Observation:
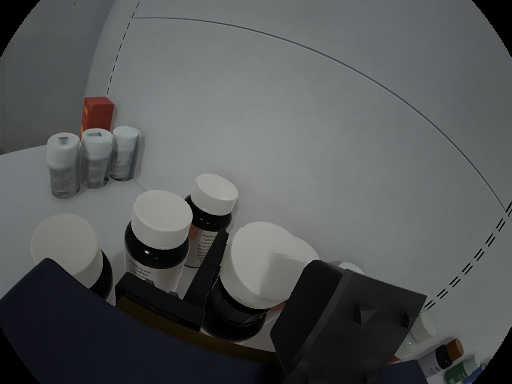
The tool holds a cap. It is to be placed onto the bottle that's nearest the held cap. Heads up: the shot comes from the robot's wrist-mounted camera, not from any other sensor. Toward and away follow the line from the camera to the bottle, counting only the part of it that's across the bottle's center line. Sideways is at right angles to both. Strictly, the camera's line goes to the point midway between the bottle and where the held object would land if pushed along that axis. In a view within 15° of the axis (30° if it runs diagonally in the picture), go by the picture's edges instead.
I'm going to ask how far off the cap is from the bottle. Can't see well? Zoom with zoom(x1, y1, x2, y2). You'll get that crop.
zoom(160, 190, 310, 340)
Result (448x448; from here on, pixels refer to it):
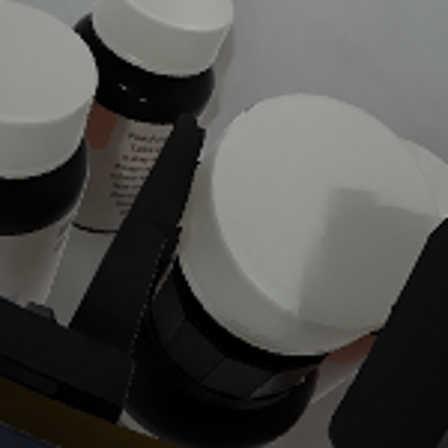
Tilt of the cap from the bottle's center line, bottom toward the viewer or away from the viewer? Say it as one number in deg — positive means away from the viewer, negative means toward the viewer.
13
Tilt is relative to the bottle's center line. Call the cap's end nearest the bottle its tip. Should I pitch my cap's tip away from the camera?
No.
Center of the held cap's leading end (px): [291, 239]
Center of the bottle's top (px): [263, 287]
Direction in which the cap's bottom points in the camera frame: [-0.42, 0.64, 0.65]
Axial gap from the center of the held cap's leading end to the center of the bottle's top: 17.0 mm
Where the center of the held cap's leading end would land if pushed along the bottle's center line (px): [257, 281]
